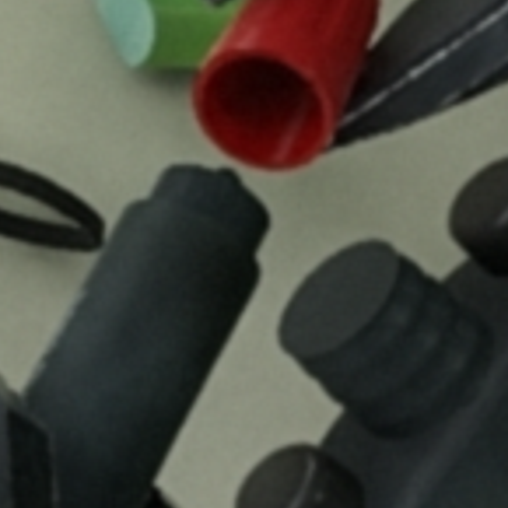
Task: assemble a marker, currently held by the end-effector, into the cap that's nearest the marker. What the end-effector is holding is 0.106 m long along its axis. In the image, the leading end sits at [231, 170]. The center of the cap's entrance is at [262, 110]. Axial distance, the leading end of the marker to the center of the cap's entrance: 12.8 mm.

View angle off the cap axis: 38°
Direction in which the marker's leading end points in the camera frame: [0.47, -0.79, 0.39]
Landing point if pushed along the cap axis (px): [260, 114]
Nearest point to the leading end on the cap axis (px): [232, 166]
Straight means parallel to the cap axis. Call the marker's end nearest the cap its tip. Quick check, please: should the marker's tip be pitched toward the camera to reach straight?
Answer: No
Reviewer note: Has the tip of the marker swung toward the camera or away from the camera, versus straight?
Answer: The tip has swung 20° toward the camera.
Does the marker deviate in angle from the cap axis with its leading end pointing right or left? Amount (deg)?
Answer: Right, 1°
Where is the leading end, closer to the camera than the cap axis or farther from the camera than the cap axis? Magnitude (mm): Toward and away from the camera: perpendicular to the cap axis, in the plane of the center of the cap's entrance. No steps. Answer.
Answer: Farther, 0.7 mm
